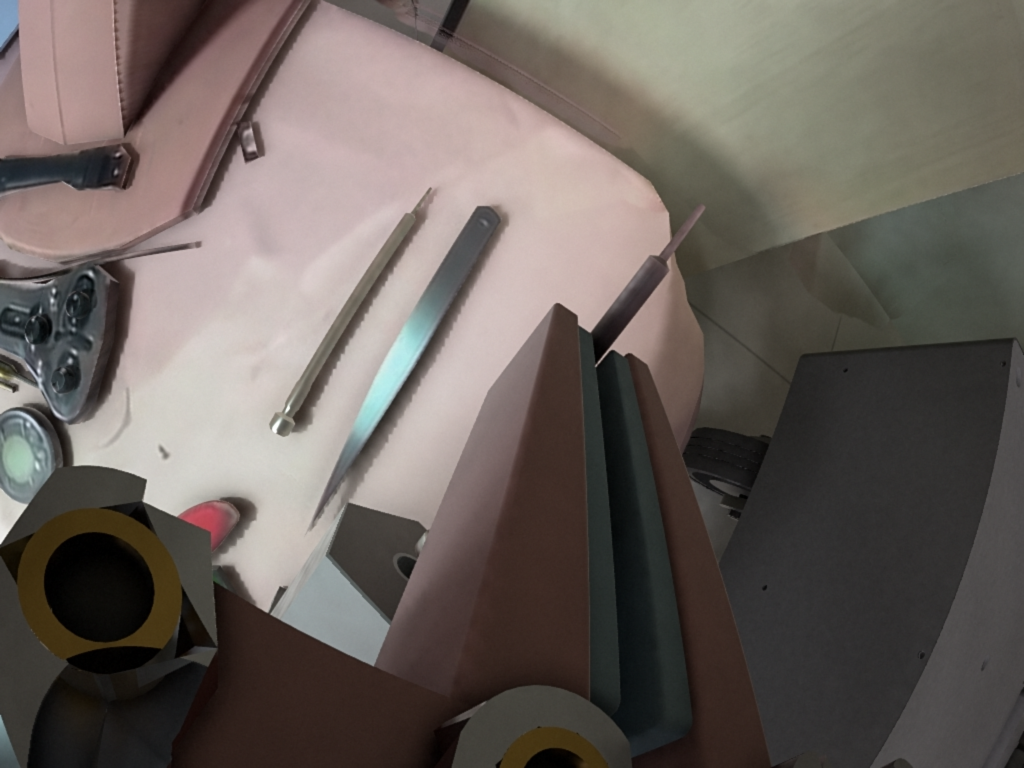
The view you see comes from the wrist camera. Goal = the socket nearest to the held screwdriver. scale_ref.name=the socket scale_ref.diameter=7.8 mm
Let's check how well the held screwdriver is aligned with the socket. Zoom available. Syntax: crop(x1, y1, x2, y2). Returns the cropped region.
crop(370, 520, 470, 620)
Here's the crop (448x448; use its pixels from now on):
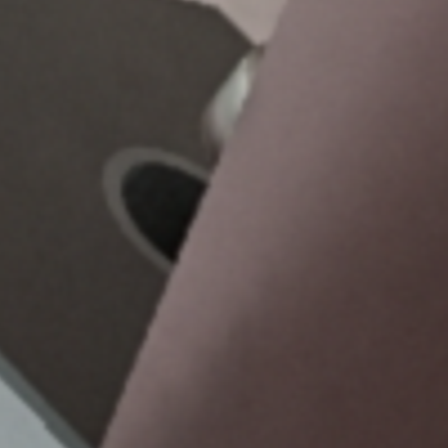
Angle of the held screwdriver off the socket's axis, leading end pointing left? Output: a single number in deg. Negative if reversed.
0
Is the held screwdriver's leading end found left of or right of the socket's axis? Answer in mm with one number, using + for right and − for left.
0.3
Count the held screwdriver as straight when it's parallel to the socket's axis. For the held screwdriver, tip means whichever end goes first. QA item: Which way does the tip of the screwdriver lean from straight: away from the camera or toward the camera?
The tip leans 11° away from the camera.
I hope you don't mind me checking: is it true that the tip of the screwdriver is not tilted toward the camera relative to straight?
Yes
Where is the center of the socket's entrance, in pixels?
(192, 223)
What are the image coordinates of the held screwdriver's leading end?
(253, 160)
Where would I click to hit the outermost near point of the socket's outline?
(163, 257)
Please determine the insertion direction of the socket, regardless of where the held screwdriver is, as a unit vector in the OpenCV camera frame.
[-0.61, 0.78, 0.14]
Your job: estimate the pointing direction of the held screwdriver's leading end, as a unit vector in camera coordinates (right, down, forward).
[-0.57, 0.76, 0.32]
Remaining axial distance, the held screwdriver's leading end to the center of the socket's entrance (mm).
4.7 mm
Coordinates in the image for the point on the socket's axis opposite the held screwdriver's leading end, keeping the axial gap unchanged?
(247, 157)
